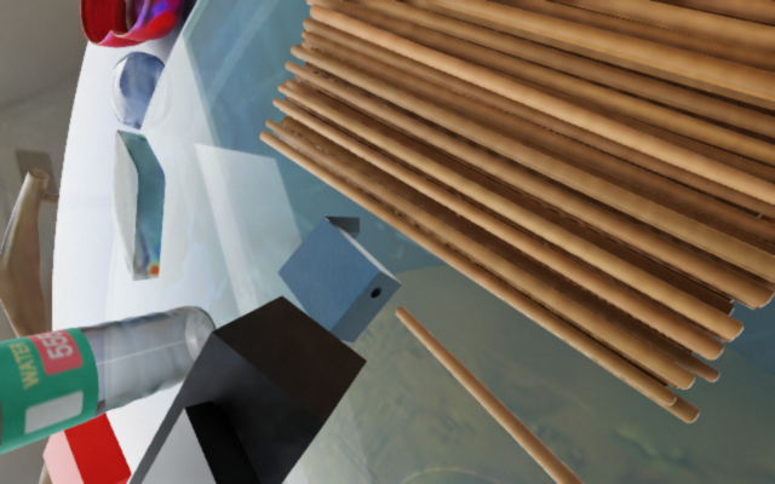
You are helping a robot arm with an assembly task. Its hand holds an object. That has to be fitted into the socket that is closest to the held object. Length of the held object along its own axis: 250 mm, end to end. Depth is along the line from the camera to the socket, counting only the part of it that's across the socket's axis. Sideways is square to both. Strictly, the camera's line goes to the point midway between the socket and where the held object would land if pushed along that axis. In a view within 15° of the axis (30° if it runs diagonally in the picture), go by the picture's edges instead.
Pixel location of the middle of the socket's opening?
(376, 292)
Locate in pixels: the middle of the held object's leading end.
(398, 309)
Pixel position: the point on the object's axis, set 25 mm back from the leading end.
(435, 347)
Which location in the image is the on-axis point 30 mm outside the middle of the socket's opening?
(416, 333)
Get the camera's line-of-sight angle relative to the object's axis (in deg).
68°
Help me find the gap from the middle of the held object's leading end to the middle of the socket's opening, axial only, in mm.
13.8 mm
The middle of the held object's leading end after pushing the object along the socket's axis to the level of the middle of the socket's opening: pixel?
(381, 292)
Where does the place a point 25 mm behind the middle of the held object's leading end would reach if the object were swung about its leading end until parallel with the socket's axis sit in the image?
(434, 345)
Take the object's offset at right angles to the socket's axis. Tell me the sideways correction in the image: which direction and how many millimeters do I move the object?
Left, 1.8 mm
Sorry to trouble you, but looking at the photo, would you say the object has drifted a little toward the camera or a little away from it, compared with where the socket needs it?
away
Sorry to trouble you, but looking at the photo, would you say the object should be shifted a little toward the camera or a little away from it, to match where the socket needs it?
toward
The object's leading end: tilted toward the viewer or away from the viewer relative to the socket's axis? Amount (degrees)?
Toward, 6°
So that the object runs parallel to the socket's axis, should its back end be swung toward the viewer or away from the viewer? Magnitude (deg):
Toward, 6°
